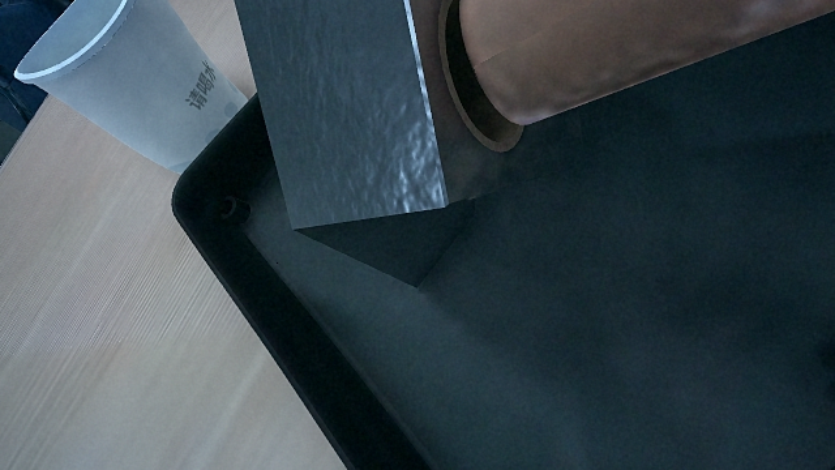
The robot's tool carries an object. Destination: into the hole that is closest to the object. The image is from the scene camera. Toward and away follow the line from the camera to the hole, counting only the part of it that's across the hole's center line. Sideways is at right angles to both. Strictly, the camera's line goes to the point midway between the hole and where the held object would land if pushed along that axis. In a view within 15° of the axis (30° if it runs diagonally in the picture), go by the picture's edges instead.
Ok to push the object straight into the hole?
Not yet. Tilt the object's tail end 4.7° toward the bottom of the picture, pivoting on its leading end. Shift the object 1.8 mm toward the bottom of the picture and 0.9 mm to the far side. Then push it straight in.
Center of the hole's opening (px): (489, 69)
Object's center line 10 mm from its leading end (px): (551, 27)
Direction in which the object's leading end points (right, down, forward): [-0.73, 0.15, 0.66]
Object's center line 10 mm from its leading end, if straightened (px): (552, 32)
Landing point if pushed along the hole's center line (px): (484, 61)
